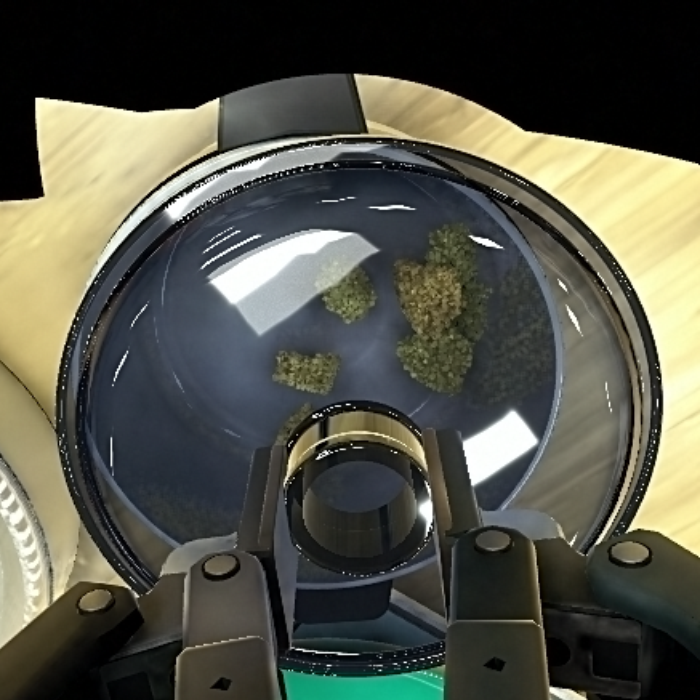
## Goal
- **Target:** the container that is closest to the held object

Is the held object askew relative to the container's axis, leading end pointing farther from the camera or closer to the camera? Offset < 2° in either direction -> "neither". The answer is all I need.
neither

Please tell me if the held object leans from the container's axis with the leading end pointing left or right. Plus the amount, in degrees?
0°

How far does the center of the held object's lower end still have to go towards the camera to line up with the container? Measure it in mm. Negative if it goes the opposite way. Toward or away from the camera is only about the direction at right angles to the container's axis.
-7.9

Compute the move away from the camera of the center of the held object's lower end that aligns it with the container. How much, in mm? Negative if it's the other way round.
7.9

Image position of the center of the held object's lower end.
[354, 439]

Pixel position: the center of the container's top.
[315, 390]

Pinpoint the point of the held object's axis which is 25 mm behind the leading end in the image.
[358, 503]

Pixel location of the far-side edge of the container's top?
[324, 591]

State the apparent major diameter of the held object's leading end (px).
601 px

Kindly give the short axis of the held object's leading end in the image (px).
533 px

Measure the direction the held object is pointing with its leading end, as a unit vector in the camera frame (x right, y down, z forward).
[0.03, -0.44, 0.90]

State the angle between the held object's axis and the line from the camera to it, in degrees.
28°

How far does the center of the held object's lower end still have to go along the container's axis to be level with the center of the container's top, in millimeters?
41.4 mm

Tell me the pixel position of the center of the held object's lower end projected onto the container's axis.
[315, 473]

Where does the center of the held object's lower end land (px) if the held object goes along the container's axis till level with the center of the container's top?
[348, 360]
